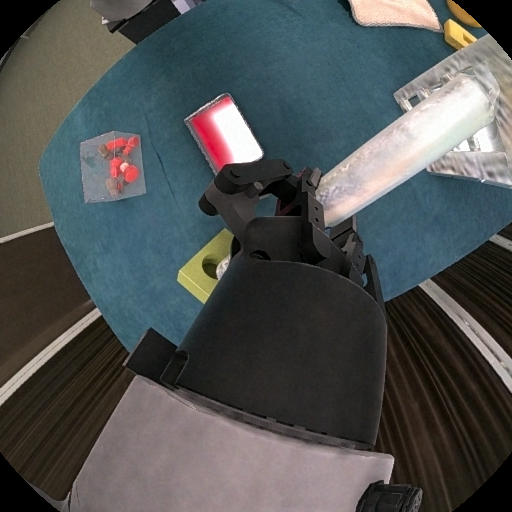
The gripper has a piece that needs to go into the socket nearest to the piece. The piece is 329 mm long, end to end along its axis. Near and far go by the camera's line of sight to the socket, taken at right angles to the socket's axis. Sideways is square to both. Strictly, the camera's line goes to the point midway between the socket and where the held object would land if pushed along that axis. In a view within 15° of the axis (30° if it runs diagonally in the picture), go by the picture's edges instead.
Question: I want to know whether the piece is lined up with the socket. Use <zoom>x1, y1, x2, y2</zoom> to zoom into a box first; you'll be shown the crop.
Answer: <zoom>170, 220, 270, 320</zoom>
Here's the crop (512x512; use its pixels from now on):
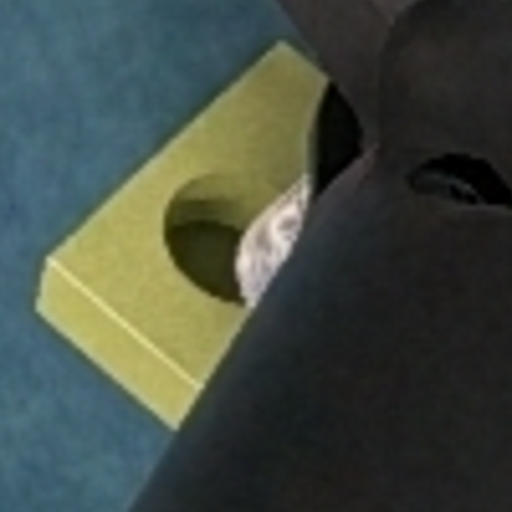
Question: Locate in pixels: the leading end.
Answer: (298, 279)
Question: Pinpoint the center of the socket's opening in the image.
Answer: (236, 236)
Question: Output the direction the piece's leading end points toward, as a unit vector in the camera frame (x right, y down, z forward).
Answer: [-0.58, 0.41, 0.71]
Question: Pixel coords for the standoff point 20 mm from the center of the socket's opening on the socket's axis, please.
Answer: (256, 197)
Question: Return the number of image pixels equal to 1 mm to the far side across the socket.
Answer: 3.4
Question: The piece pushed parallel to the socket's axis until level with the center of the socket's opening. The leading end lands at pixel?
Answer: (291, 290)
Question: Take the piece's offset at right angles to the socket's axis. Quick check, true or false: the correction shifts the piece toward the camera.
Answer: False
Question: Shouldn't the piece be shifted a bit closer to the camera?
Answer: No
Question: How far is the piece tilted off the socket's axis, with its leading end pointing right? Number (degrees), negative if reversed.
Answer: -12
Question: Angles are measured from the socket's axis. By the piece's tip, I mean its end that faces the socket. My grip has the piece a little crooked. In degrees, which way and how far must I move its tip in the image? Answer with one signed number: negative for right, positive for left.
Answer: -12°
